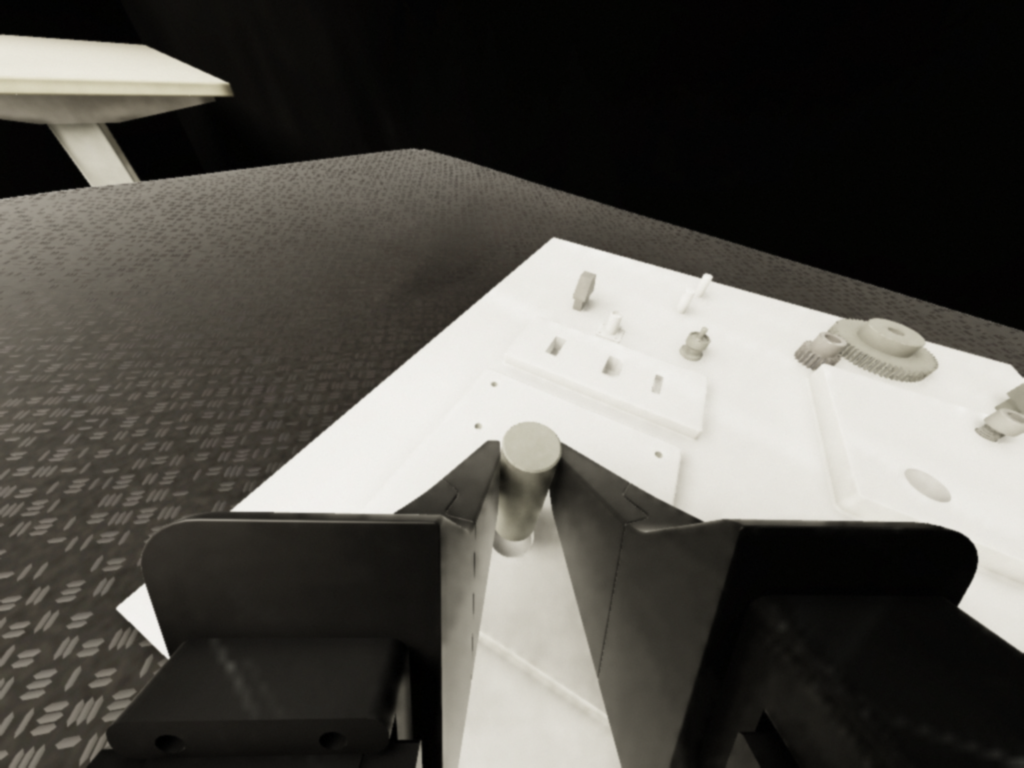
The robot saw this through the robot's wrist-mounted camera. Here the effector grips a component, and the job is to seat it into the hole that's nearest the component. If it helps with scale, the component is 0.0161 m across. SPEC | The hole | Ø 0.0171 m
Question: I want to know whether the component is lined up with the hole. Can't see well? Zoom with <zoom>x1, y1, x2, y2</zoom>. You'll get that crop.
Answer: <zoom>420, 430, 590, 600</zoom>
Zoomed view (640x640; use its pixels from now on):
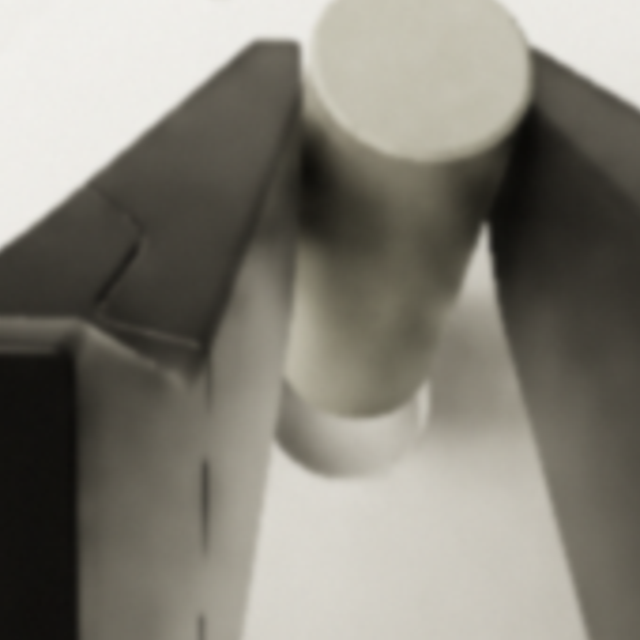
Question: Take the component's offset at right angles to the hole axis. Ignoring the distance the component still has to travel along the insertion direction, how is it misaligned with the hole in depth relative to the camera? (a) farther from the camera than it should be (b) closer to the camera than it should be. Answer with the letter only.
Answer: a
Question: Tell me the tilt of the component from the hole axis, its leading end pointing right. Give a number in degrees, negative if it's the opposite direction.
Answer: -1
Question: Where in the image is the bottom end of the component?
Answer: (355, 336)
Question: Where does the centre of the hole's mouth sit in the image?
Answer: (344, 387)
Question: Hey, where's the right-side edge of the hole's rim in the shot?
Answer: (428, 408)
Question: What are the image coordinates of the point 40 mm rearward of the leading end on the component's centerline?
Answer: (405, 125)
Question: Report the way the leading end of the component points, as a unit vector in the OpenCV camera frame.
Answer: [-0.09, 0.69, 0.72]
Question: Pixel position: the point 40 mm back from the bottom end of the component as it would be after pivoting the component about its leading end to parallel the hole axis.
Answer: (401, 117)
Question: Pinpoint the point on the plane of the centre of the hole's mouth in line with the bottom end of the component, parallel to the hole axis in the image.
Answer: (348, 366)
